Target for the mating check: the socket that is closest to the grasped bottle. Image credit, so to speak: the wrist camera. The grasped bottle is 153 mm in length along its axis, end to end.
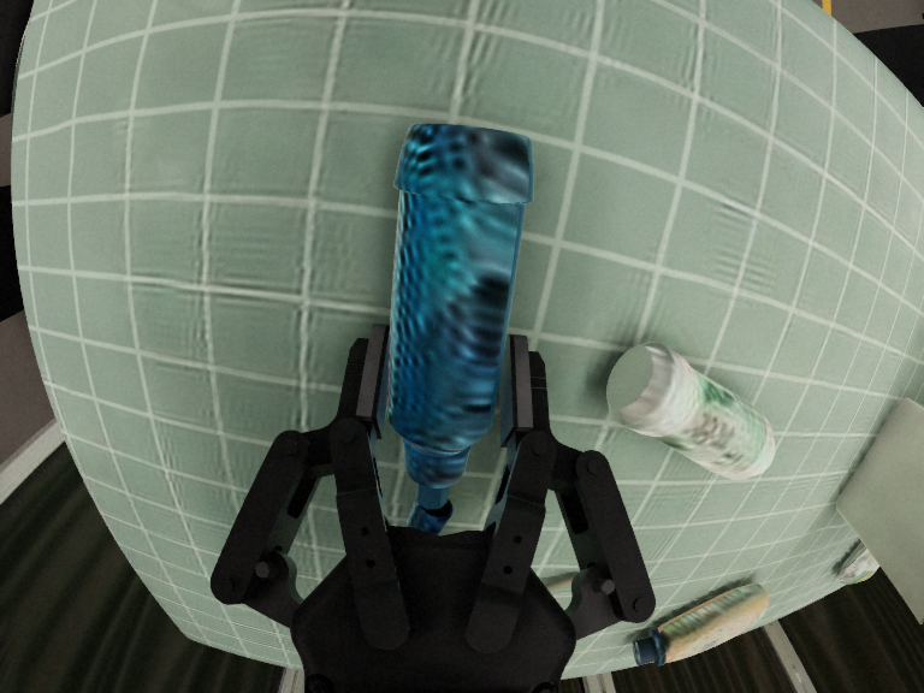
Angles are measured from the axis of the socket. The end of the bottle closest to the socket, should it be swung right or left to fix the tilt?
It should be swung left.
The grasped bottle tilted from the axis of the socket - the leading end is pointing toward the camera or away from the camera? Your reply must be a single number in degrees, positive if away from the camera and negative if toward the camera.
9
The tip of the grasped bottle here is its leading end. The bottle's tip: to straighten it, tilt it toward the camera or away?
Toward, by 9°.
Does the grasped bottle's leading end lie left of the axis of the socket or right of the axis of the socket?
Left
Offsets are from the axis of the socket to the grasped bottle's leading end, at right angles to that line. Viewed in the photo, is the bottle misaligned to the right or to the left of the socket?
Left
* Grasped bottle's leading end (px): (431, 498)
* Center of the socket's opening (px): (435, 503)
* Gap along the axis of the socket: 3.1 mm
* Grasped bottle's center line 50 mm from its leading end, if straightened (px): (473, 415)
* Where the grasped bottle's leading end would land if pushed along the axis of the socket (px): (429, 502)
